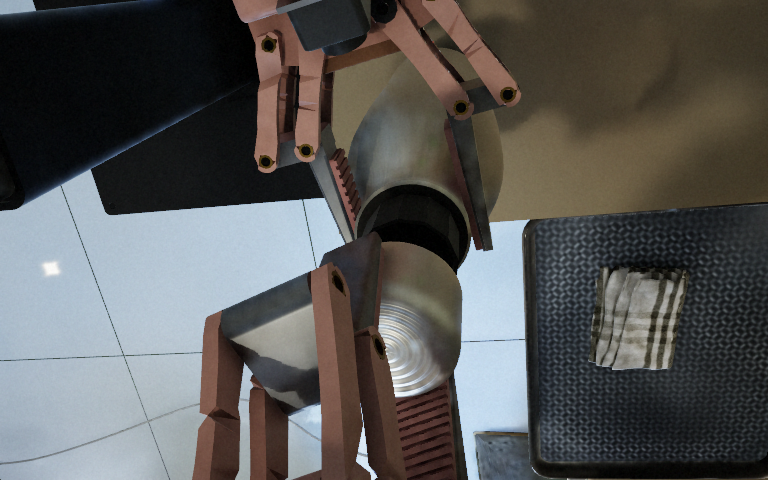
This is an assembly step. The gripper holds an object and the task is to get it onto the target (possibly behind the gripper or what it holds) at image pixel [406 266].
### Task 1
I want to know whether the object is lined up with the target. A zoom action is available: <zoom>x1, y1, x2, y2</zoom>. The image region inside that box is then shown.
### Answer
<zoom>290, 150, 500, 360</zoom>
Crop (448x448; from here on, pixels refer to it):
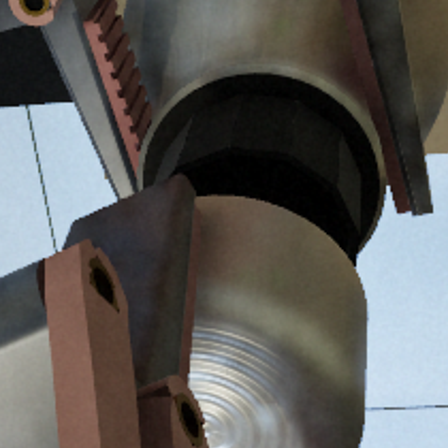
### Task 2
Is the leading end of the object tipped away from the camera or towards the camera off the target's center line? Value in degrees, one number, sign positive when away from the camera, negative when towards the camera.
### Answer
-9
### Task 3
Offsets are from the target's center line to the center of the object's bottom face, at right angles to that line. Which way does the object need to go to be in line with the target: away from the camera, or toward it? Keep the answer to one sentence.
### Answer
It needs to go toward the camera.
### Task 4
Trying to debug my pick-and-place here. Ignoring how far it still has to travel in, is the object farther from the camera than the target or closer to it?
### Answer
Farther
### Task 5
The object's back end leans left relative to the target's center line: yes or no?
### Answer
Yes
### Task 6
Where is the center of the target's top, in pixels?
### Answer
(247, 248)
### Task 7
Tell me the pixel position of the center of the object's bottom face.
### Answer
(235, 305)
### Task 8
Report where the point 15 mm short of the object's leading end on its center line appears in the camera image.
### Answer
(219, 363)
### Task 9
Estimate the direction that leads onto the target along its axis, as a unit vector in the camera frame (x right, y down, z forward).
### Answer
[0.12, -0.42, 0.90]
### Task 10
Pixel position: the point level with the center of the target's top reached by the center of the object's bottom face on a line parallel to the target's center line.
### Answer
(244, 257)
